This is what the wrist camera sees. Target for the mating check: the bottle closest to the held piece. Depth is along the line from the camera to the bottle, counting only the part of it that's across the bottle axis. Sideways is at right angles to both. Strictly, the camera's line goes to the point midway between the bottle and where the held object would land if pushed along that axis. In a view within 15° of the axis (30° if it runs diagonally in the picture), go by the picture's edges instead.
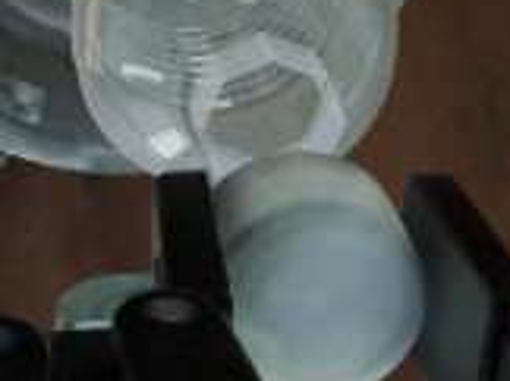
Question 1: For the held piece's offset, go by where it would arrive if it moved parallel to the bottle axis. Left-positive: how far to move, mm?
-4 mm
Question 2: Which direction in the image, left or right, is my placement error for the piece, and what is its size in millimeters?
Left, 4 mm
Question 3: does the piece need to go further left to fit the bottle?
no
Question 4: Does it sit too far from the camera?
Yes.
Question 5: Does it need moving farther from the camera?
No.
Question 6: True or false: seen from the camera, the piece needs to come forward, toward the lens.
True
